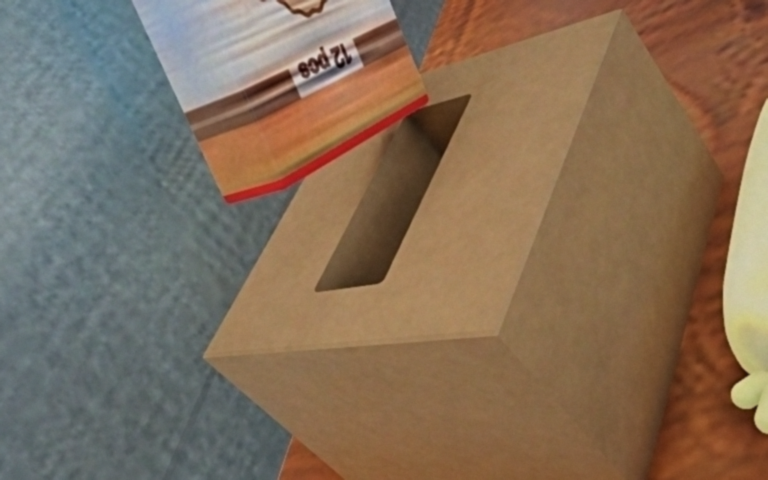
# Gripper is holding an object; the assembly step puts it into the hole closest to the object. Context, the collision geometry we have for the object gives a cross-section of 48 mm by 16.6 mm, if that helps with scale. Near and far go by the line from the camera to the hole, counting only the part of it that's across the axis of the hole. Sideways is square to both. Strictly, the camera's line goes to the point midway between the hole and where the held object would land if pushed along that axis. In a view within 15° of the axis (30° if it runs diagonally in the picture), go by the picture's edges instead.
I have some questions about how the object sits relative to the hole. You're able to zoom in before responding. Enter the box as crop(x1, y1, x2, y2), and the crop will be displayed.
crop(120, 0, 550, 430)
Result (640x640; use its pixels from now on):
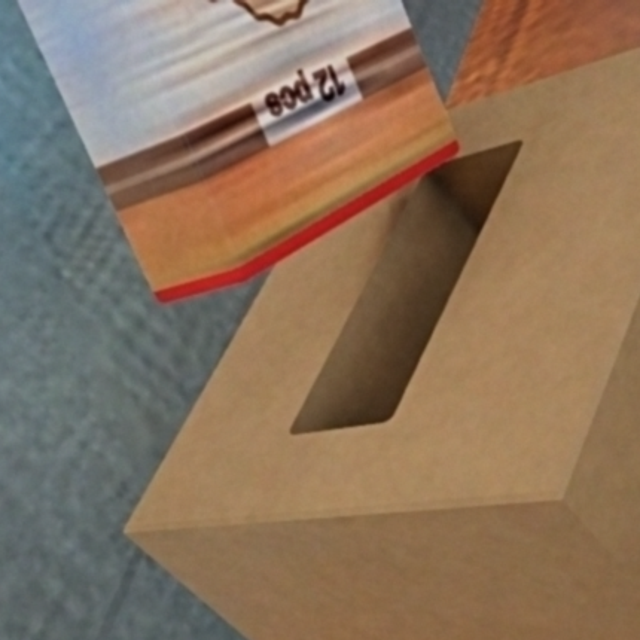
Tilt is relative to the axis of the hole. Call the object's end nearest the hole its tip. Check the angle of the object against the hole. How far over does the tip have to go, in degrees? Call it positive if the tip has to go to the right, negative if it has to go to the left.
+18°
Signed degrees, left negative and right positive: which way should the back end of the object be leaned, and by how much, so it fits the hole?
-18°
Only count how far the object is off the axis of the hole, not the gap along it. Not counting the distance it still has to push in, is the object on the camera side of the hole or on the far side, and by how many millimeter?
On the far side, 4 mm.
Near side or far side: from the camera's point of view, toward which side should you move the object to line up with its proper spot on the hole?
Near side
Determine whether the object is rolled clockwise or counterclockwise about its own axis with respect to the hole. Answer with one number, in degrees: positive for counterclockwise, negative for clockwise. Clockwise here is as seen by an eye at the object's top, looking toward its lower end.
1
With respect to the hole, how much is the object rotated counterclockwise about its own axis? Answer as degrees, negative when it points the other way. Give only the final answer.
1
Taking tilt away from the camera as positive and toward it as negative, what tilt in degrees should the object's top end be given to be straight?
-17°
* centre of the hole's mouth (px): (410, 281)
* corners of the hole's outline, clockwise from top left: (426, 167), (525, 138), (390, 421), (286, 435)
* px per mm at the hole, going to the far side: 3.6
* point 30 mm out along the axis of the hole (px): (268, 118)
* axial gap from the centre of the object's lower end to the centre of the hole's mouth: 13 mm
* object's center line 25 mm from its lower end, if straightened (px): (195, 84)
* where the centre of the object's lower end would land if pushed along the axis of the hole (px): (377, 289)
